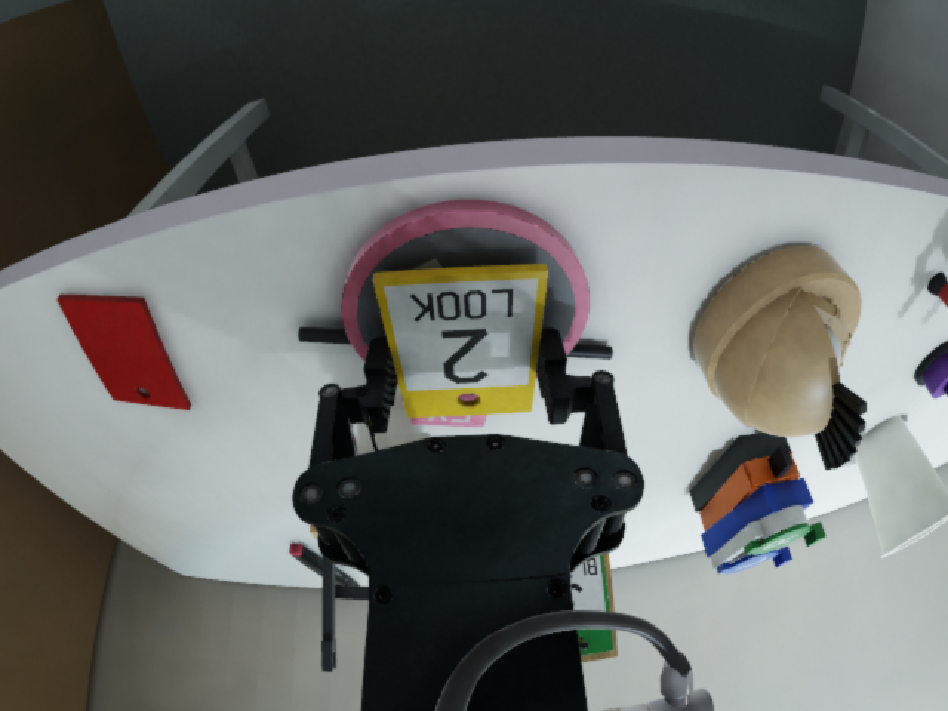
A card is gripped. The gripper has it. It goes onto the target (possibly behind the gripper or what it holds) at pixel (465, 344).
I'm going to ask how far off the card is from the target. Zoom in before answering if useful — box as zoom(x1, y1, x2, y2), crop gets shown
zoom(220, 80, 720, 580)
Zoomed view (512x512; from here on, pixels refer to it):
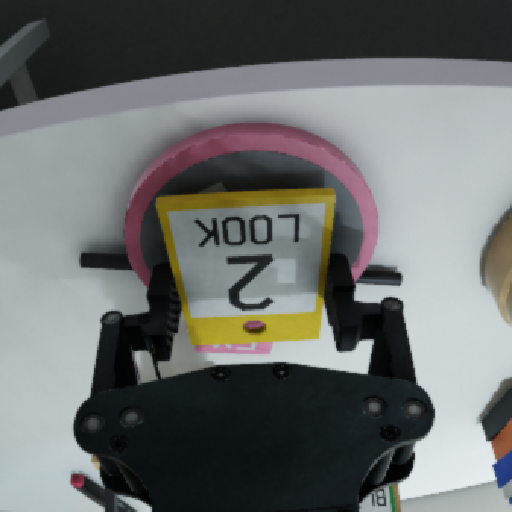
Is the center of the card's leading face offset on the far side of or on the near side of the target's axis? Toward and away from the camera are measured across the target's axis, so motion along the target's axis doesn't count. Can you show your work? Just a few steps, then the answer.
Leading end at (250, 275), target at (250, 270)
Gap along the axis ≈ 8.4 mm
Pushed straight on, it lands at (249, 259)
Its miss has a component of 11.2 px to the near side
Scale that way ≈ 1.85 px/mm
Offset = 11.2 / 1.85 = 6.1 mm
Answer: near side
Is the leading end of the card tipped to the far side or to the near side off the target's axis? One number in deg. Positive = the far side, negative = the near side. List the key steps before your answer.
If it were straight, the card would be seen about 47° from end-on
It's seen about 48° from end-on
Its back end leans 48 - 47 = 1° to the far side, so its leading end points to the near side
Answer: -1
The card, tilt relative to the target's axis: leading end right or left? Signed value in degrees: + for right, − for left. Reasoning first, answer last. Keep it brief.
Leading end at (250, 275)
10 mm back along its center line: (251, 296)
If it were straight, that would be at (252, 296)
The difference has a component of 0.5 px left
At about 2.89 px/mm, that's 0.5 / 2.89 = 0.2 mm
Its back end leans asin(0.2 / 10) = 1° that way, so its leading end points right
Answer: 1
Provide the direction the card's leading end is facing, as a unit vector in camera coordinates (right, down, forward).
[-0.04, -0.75, 0.66]
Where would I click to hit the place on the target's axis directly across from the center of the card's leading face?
(251, 286)
